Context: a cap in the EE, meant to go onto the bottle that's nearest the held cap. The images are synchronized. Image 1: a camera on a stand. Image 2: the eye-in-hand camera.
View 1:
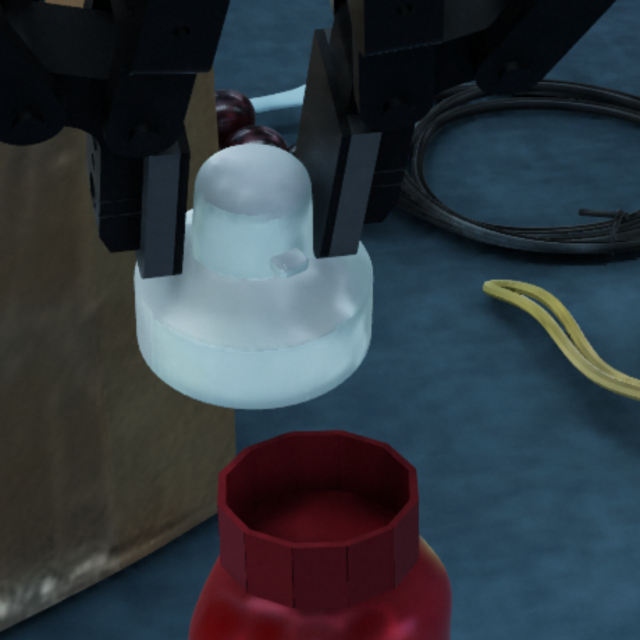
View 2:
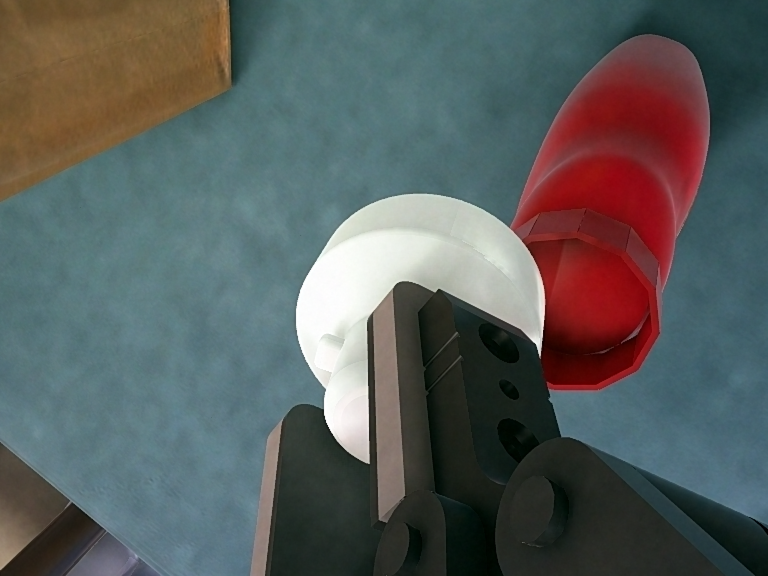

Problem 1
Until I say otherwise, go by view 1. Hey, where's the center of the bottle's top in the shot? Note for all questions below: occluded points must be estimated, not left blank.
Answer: (317, 486)
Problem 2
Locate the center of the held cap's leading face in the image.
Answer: (254, 332)
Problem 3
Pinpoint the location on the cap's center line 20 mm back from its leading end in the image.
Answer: (253, 245)
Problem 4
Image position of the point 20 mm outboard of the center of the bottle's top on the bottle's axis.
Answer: (315, 392)
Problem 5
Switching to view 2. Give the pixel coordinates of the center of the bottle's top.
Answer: (564, 315)
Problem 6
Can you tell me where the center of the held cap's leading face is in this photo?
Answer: (428, 297)
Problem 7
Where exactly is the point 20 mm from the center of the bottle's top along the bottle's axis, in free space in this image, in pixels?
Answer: (549, 367)
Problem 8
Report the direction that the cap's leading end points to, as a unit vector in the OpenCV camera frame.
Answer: [0.23, -0.51, 0.83]
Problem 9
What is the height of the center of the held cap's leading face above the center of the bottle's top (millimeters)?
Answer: 18.2 mm
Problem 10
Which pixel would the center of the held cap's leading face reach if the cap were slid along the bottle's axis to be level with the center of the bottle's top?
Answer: (454, 258)
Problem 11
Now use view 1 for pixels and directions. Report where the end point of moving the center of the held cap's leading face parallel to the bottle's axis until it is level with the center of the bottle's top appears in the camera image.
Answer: (257, 416)
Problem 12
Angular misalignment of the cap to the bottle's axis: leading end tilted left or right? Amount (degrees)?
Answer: left, 1°
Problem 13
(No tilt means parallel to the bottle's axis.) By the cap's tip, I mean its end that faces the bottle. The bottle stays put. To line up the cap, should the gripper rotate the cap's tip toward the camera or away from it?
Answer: Rotate the tip 8° toward the camera.
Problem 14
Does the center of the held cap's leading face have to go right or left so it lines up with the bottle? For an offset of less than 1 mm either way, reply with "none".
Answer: right
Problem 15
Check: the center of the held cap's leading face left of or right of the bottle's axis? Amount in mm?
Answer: left, 10.3 mm
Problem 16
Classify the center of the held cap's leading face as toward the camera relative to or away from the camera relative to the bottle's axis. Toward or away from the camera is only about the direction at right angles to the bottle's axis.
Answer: away
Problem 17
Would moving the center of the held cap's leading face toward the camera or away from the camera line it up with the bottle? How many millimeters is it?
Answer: toward, 22.5 mm
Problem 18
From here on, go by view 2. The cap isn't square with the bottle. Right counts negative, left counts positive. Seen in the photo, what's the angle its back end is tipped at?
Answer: -8°
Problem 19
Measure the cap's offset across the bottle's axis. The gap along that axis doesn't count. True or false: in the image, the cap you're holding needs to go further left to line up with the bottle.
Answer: False
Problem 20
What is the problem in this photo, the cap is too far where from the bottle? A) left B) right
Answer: A
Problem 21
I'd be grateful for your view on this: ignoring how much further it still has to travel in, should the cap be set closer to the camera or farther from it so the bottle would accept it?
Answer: farther
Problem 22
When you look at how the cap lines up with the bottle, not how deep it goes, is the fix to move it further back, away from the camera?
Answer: Yes
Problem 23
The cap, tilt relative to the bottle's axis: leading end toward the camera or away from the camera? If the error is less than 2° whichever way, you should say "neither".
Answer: toward
